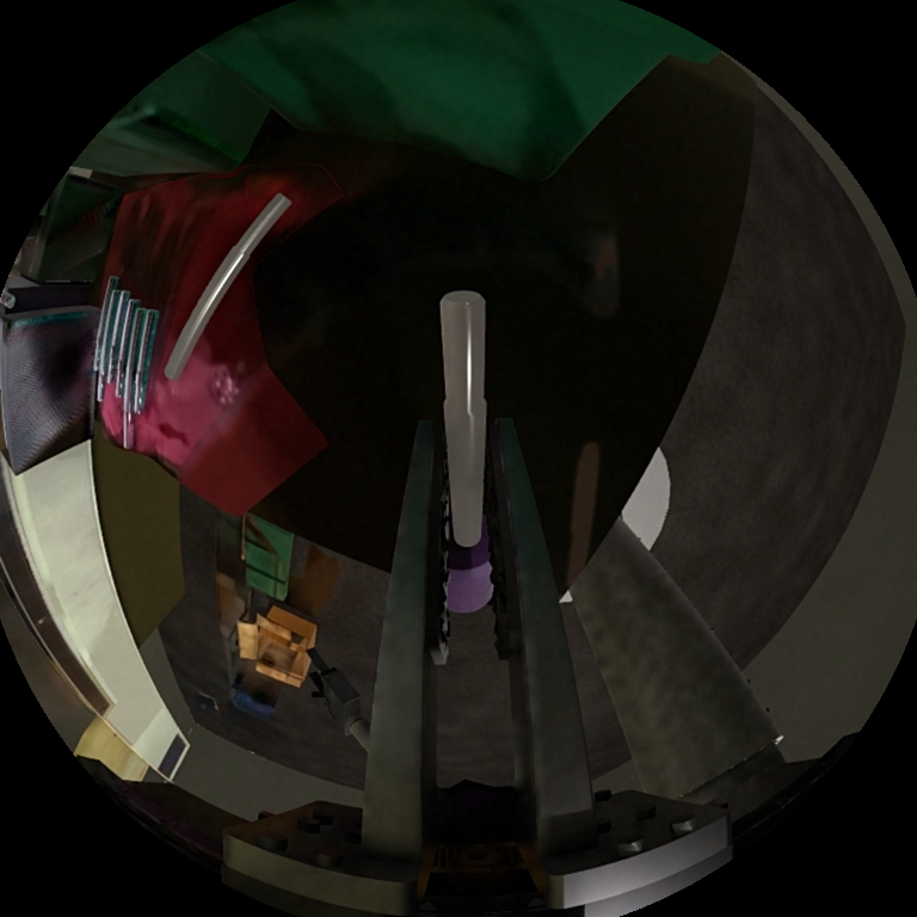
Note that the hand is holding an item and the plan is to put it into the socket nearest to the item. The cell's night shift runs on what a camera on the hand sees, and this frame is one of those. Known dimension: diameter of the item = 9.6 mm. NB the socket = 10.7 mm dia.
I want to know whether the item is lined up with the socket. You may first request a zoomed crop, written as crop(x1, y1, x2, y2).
crop(400, 480, 520, 600)
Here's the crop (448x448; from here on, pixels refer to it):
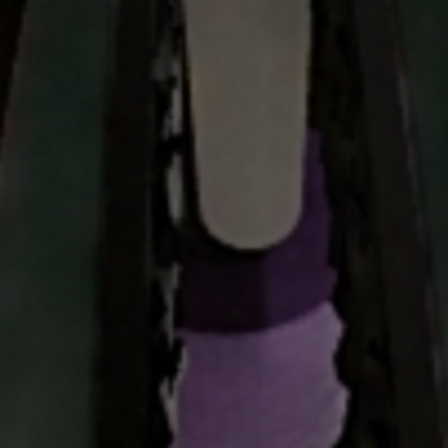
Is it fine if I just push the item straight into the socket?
Not yet. Swing the item's tail end 6 deg to the far side, pivoting on its leading end. Shift the item 2.2 mm left and 2.0 mm to the far side. Then slide it straight in.
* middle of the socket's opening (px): (228, 214)
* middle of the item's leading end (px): (250, 211)
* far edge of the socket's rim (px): (227, 171)
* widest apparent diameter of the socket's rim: 108 px
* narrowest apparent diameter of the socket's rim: 86 px
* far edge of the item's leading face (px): (249, 168)
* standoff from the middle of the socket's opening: 3.3 mm
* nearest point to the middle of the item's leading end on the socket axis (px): (227, 195)
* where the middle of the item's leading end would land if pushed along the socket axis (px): (251, 230)
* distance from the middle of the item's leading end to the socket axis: 2.9 mm
